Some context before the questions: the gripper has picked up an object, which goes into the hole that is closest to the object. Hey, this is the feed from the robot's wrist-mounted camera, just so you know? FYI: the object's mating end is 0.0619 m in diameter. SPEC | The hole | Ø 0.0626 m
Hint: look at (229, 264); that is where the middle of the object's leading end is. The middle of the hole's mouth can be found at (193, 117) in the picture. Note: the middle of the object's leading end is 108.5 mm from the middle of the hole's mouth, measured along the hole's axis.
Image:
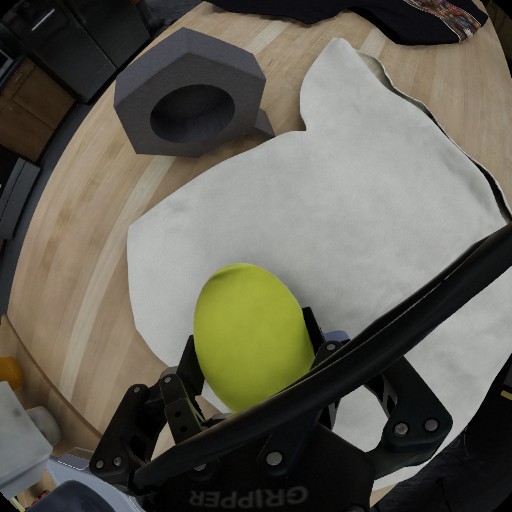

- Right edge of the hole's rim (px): (235, 108)
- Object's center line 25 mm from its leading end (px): (241, 303)
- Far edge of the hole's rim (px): (198, 141)
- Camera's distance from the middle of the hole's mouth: 18.5 cm
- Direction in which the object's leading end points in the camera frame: [-0.28, -0.95, 0.12]
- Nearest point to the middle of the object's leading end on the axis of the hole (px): (227, 261)
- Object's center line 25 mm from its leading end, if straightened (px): (240, 303)
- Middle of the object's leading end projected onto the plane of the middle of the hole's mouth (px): (196, 128)
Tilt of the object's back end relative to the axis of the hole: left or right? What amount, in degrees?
1 degree right
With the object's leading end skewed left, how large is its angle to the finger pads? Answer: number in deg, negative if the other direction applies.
1
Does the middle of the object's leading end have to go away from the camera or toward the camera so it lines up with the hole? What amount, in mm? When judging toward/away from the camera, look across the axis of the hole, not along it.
14 mm toward
